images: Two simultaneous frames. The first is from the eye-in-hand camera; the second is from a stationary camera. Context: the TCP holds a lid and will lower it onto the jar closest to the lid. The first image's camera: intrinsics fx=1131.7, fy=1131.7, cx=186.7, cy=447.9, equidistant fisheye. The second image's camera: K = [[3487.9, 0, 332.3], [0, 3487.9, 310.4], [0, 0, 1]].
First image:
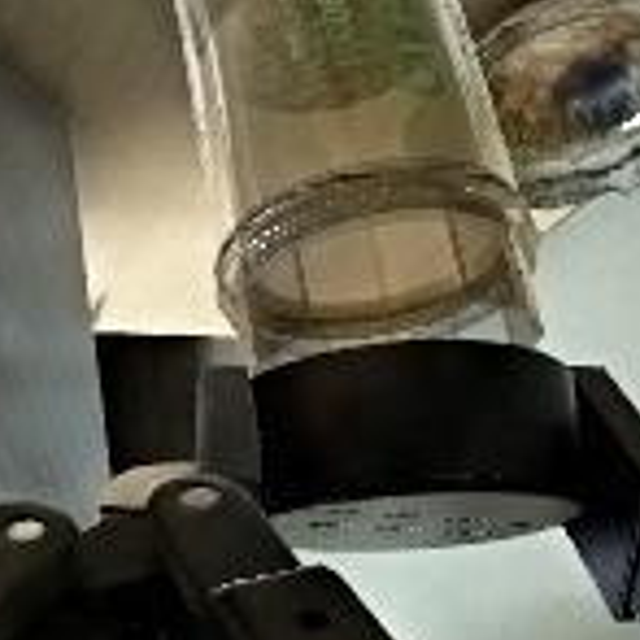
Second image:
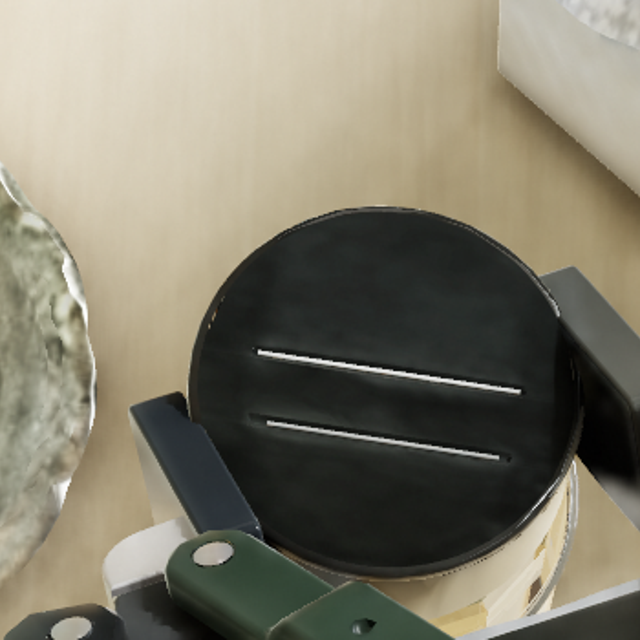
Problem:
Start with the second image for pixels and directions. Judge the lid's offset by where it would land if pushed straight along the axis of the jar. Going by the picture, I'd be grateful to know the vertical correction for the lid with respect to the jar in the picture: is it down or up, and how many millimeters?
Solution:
Down, 3 mm
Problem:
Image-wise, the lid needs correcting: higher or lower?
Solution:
Lower
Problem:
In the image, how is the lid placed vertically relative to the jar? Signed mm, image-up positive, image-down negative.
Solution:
+3 mm
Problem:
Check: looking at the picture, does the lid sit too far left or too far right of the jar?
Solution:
Too far left
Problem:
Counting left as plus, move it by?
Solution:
-2 mm
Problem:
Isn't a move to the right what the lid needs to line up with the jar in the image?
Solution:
Yes
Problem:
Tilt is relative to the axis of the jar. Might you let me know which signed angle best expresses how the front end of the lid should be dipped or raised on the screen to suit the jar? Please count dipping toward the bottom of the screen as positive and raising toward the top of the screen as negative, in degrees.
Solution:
-6°
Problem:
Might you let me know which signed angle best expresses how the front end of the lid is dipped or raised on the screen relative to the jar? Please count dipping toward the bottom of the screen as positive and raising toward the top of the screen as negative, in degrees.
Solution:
+6°
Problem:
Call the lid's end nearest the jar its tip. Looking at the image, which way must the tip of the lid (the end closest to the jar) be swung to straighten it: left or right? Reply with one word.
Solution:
right
